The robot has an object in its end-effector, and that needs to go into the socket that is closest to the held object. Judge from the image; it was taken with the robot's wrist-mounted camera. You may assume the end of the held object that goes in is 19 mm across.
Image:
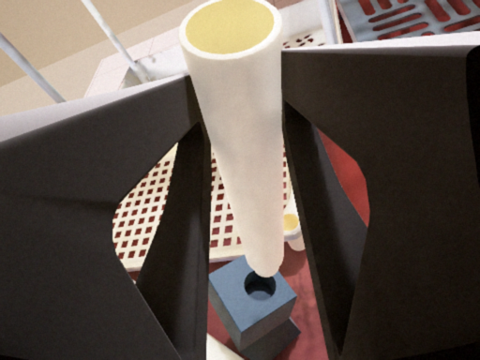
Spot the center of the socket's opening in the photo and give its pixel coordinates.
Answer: (260,284)
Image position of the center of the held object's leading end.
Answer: (266,263)
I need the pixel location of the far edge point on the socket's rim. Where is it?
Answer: (262,270)
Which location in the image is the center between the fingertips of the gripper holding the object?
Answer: (240,87)
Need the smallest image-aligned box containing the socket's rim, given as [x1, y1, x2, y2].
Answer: [244, 269, 276, 300]
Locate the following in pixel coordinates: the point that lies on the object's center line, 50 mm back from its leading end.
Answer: (260,225)
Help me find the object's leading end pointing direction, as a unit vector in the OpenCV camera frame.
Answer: [0.11, 0.52, 0.84]
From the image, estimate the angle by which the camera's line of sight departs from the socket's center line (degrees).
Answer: 24 degrees
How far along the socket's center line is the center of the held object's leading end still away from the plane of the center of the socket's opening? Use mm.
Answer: 42.3 mm
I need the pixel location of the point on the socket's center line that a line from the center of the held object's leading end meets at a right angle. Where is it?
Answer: (265,252)
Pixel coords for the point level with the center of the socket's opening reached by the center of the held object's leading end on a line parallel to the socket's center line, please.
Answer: (260,294)
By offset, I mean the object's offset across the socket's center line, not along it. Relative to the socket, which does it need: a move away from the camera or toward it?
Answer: away
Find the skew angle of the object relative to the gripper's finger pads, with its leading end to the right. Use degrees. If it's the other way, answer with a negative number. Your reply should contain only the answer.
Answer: 0
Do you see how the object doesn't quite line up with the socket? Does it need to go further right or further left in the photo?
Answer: It needs to go further left.
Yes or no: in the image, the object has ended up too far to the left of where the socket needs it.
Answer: No
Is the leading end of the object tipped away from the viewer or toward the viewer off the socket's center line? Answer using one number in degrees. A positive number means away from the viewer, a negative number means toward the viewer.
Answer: 11
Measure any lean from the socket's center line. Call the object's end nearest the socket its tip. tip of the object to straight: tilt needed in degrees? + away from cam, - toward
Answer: -11°
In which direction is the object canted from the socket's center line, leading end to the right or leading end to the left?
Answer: right
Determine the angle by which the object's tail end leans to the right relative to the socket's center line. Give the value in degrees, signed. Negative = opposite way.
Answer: -6
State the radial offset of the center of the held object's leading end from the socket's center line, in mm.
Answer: 6.8 mm
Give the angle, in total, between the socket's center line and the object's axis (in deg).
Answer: 12 degrees
